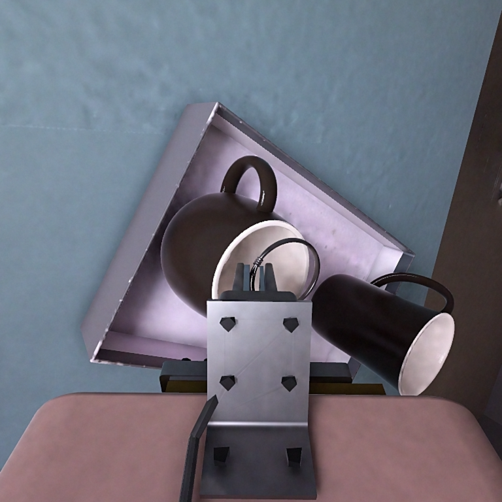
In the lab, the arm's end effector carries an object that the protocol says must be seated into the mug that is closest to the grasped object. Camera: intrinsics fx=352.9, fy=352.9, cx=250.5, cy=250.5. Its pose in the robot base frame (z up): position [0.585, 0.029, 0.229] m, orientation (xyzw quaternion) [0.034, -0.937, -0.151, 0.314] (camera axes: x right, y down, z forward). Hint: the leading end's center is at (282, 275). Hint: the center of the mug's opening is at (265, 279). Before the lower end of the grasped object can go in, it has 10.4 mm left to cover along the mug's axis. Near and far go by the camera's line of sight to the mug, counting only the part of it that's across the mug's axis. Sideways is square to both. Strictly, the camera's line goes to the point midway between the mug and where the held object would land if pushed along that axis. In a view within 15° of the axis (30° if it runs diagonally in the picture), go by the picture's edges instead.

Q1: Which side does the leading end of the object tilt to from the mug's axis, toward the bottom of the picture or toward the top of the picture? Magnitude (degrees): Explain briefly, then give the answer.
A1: Leading end at (282, 275)
10 mm back along its center line: (292, 282)
If it were straight, that would be at (294, 281)
The difference has a component of 2.2 px toward the bottom of the picture
At about 1.82 px/mm, that's 2.2 / 1.82 = 1.2 mm
Its rear end leans asin(1.2 / 10) = 7° that way, so its leading end points toward the top of the picture
Final answer: Up, 7°
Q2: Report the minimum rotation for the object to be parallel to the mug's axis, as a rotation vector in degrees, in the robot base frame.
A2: [4, -8, 0]
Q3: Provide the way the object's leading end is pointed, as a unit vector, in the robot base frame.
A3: [-0.14, -0.06, -0.99]
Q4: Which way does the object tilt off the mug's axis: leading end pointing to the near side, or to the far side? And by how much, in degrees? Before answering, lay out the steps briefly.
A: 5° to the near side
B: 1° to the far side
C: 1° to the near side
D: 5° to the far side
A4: If it were straight, the object would be seen about 47° from end-on
It's seen about 42° from end-on
Its rear end leans 47 - 42 = 5° to the near side, so its leading end points to the far side
Final answer: D
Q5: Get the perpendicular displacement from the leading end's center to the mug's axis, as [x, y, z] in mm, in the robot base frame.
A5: [2.9, 6.4, 0.0]
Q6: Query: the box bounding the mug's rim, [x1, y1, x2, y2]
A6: [217, 227, 306, 329]
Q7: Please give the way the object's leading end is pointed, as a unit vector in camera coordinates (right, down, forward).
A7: [-0.45, -0.37, 0.82]
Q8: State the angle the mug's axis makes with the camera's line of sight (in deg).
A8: 45°
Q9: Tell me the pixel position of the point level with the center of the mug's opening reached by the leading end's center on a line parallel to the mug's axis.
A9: (271, 269)
